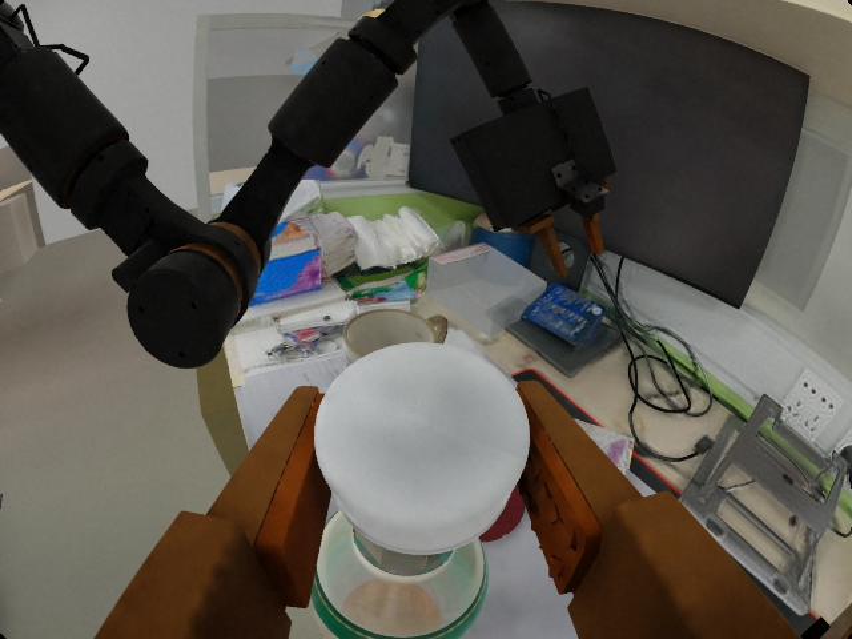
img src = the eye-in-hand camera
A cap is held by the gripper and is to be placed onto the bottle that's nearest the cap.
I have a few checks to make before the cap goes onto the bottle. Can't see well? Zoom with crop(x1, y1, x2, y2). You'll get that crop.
crop(290, 289, 640, 639)
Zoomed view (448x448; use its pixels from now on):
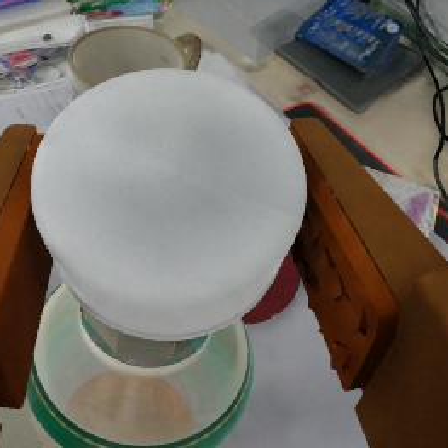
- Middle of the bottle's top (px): (150, 286)
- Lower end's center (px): (168, 227)
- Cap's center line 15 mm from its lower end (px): (168, 172)
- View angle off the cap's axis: 23°
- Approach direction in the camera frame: [-0.11, 0.83, 0.54]
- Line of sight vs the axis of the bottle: 27°
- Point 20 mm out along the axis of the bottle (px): (160, 227)
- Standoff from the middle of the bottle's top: 26.4 mm
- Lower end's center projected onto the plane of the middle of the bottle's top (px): (152, 307)
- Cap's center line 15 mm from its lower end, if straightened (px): (182, 151)
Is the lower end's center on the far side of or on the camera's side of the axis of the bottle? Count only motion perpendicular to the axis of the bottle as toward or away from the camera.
Camera's side
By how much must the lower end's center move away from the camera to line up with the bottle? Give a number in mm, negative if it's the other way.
+4.3
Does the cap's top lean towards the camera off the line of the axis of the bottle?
Yes
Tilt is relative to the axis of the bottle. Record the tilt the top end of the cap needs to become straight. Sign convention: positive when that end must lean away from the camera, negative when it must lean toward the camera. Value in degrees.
12°
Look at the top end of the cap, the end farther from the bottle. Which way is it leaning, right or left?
Left
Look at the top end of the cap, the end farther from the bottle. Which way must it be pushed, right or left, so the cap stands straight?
Right
